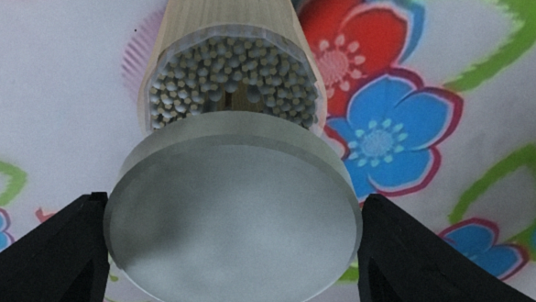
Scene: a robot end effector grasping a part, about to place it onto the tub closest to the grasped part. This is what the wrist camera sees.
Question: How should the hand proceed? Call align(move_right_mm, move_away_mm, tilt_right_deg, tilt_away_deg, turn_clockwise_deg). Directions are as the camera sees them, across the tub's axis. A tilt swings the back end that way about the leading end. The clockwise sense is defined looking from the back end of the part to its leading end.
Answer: align(0.5, -7.1, 2, -1, 0)
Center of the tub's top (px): (233, 115)
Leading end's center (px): (235, 212)
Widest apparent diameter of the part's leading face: 242 px
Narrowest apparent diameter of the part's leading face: 176 px
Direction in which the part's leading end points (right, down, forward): [-0.02, -0.55, 0.84]
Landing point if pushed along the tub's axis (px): (232, 136)
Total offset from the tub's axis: 7.1 mm
